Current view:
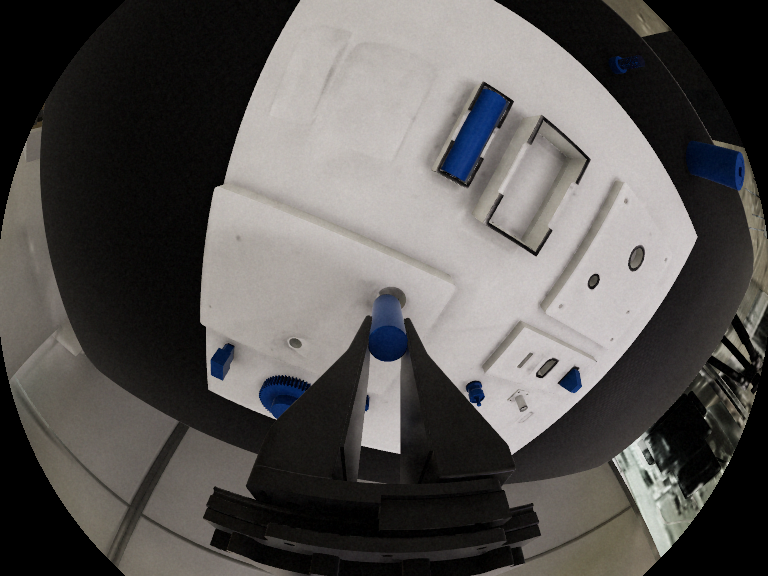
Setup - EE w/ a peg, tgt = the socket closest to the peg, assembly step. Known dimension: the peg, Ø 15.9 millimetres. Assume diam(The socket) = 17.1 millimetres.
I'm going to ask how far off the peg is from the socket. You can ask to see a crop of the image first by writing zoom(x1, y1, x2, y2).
zoom(300, 260, 480, 440)
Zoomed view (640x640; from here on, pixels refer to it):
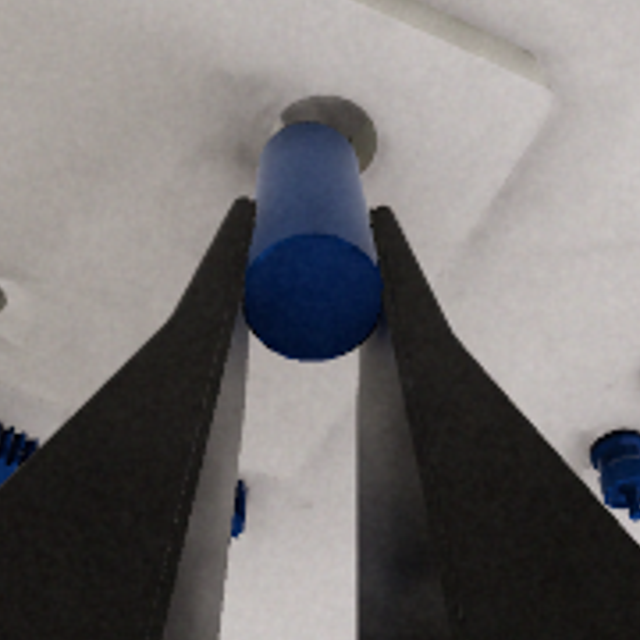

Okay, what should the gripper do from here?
Tilt the peg's back end 15 degrees farther from the camera, pivoting on its leading end. Move the peg 0.25 cm right and 0.23 cm closer to the camera. Then slide it straight in.

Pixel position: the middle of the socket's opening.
(323, 142)

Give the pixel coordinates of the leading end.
(308, 168)

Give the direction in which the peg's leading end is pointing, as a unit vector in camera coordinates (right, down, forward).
[0.00, -0.23, 0.97]

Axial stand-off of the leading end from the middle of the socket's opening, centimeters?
0.42 cm

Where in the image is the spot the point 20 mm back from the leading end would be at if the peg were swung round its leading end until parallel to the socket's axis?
(307, 245)

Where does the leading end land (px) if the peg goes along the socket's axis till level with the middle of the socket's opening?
(308, 154)

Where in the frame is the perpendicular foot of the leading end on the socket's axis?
(323, 156)
